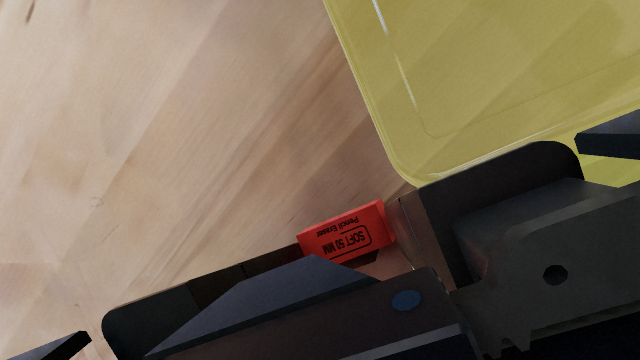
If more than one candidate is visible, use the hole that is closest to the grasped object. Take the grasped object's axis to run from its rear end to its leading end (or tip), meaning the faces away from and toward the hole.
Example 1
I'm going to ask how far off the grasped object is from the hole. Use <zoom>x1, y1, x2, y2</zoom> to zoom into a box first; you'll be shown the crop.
<zoom>230, 110, 480, 360</zoom>
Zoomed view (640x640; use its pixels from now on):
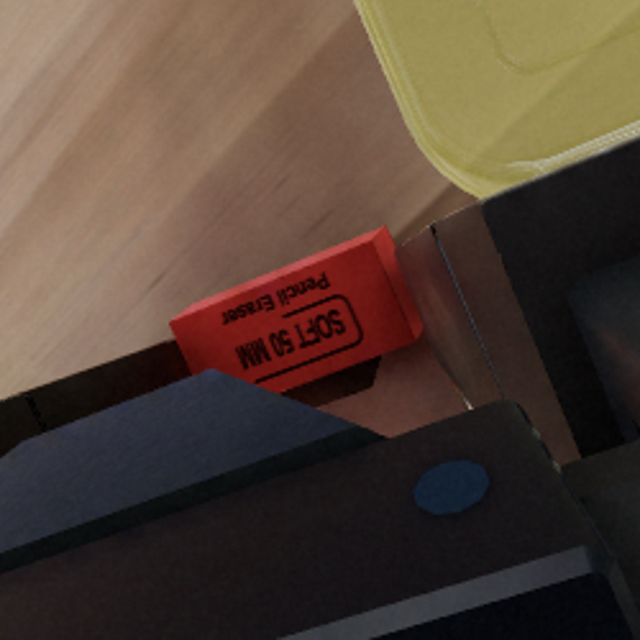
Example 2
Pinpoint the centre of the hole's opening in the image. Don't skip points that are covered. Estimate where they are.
(271, 406)
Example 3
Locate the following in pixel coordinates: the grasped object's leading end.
(320, 370)
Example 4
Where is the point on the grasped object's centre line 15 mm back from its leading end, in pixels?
(287, 298)
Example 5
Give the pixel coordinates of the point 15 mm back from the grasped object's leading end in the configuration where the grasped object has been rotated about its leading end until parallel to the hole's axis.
(288, 304)
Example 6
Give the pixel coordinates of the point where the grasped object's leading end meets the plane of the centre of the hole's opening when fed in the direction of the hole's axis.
(325, 380)
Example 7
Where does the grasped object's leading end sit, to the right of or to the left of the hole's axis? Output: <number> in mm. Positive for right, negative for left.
11.3
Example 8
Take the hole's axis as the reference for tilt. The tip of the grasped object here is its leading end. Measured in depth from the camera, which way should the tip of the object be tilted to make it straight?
Away from the camera
